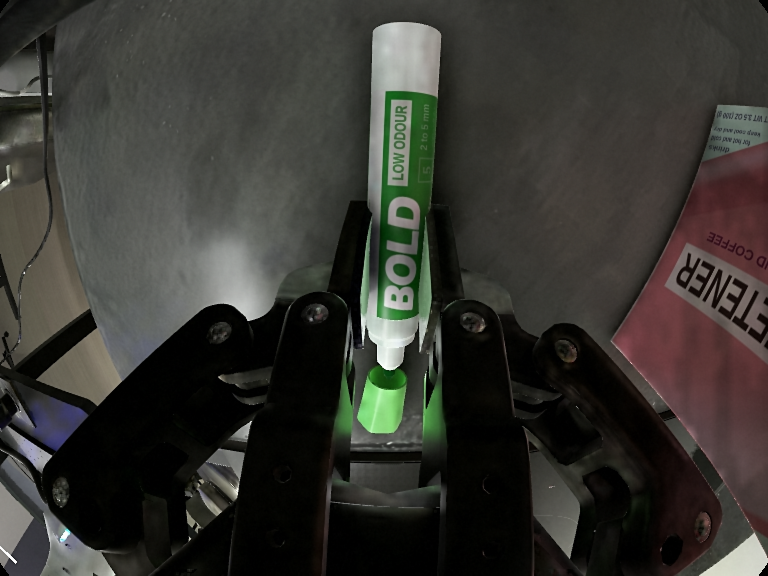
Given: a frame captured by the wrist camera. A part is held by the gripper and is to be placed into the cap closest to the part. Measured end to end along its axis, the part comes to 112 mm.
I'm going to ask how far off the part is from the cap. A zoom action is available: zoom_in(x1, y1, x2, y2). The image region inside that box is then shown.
zoom_in(330, 310, 460, 440)
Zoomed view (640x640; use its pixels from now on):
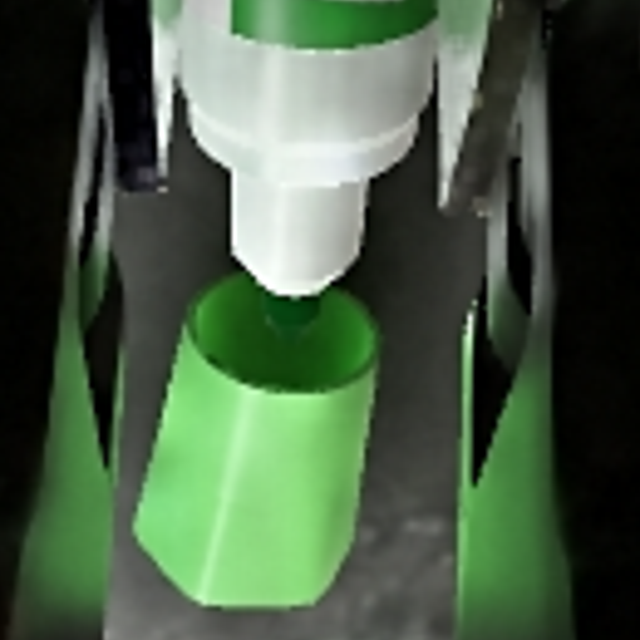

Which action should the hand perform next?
Tilt the part's back end 5.6 deg right, pivoting on its leading end. Move the part 3 mm to the far side. Then guide it straight in.

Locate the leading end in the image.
(289, 337)

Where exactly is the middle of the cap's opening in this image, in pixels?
(284, 329)

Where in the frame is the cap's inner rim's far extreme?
(294, 276)

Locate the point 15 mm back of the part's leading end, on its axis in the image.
(299, 172)

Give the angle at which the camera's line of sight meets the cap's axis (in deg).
50.9 deg

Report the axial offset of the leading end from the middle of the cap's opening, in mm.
2 mm

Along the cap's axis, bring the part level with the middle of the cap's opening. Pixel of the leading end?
(285, 358)
